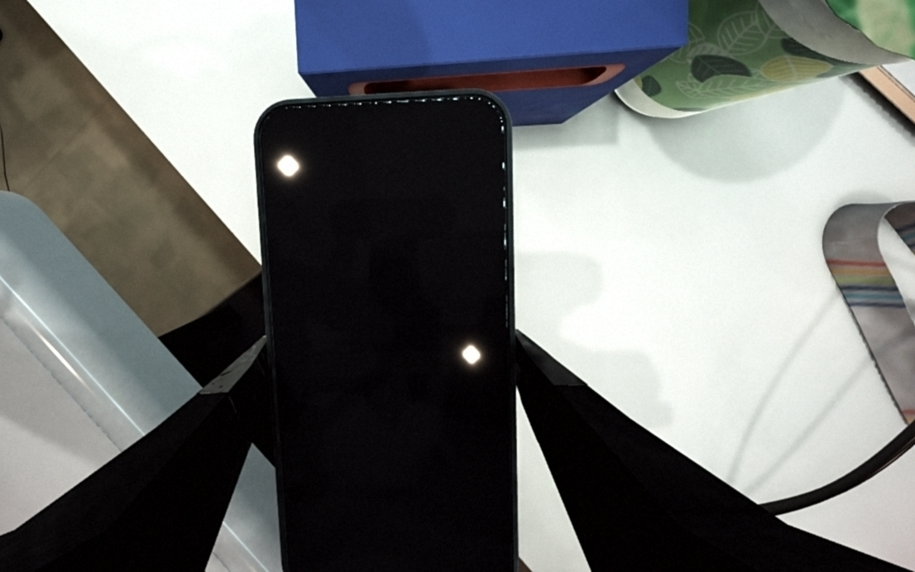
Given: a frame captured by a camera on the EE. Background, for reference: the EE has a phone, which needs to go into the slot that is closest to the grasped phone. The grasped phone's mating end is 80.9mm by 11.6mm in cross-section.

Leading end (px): (379, 96)
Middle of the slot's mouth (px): (478, 83)
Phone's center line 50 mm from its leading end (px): (385, 254)
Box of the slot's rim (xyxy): [365, 66, 603, 98]
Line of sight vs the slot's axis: 68.4°
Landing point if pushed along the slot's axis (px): (378, 67)

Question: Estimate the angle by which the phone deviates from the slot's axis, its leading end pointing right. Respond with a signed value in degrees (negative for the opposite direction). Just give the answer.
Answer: -0.2

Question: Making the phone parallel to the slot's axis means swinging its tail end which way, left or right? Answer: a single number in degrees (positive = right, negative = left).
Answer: -0.2

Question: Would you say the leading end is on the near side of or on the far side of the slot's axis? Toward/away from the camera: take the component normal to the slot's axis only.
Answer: Near side

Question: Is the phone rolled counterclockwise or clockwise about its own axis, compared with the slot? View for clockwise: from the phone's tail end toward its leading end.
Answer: Clockwise

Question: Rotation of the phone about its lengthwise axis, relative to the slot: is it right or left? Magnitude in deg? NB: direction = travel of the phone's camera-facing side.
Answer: Right, 1.8°
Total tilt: 0.3°
